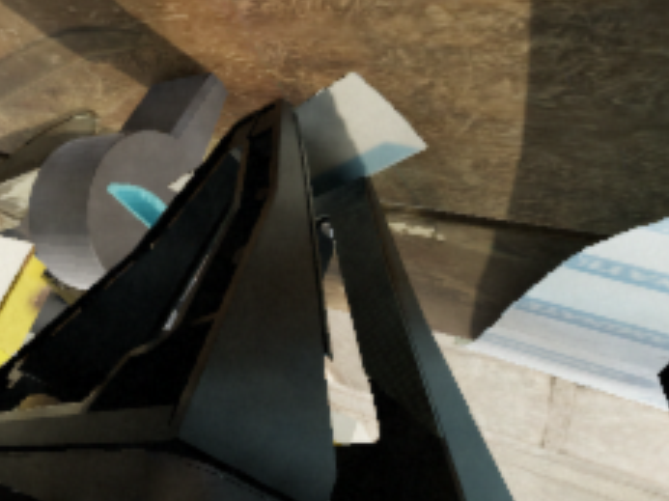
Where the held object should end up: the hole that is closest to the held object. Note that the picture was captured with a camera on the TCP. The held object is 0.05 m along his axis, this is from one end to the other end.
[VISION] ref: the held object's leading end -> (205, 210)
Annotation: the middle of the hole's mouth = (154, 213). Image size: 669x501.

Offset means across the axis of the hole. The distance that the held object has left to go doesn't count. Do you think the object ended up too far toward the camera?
Yes
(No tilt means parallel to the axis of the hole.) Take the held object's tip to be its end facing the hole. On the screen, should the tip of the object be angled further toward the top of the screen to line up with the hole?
Yes
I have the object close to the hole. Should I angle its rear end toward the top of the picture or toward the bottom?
Bottom
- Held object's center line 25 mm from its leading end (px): (287, 165)
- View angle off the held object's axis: 50 deg
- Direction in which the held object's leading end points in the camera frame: [-0.65, 0.37, 0.66]
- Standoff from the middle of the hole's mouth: 27.6 mm
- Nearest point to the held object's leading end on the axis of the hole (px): (231, 212)
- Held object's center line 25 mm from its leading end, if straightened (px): (294, 209)
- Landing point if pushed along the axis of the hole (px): (128, 211)
